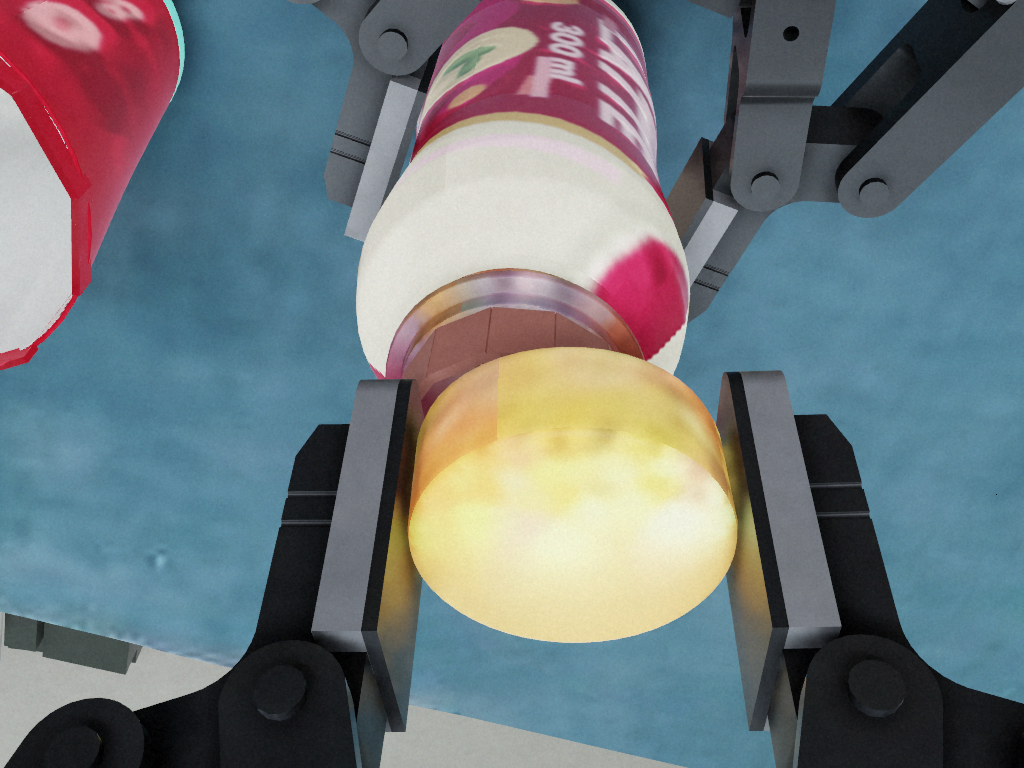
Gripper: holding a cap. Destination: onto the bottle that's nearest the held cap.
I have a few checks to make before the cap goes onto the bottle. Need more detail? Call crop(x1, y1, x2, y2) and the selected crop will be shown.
crop(260, 90, 840, 670)
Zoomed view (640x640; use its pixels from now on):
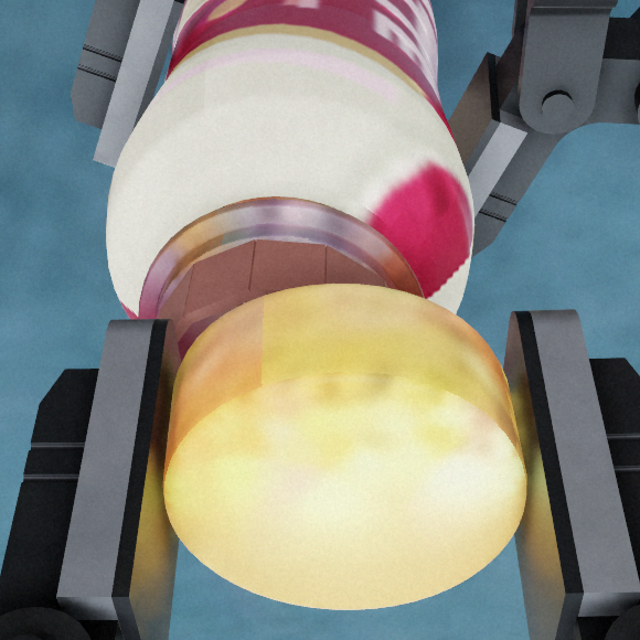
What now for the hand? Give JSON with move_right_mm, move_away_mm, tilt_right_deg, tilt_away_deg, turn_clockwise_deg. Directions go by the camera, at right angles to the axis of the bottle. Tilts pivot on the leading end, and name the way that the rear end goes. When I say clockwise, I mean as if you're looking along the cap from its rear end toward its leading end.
{"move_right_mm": -7.0, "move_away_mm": 3.7, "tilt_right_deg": 0, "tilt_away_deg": -7, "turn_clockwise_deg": 0}
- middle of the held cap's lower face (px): (338, 403)
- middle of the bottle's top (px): (279, 404)
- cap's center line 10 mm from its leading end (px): (339, 466)
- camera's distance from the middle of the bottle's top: 14.3 cm
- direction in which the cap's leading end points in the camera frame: [0.03, -0.64, 0.77]
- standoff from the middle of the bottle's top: 5 mm
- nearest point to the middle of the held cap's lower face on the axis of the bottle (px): (277, 427)
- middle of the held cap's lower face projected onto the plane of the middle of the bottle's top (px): (337, 381)
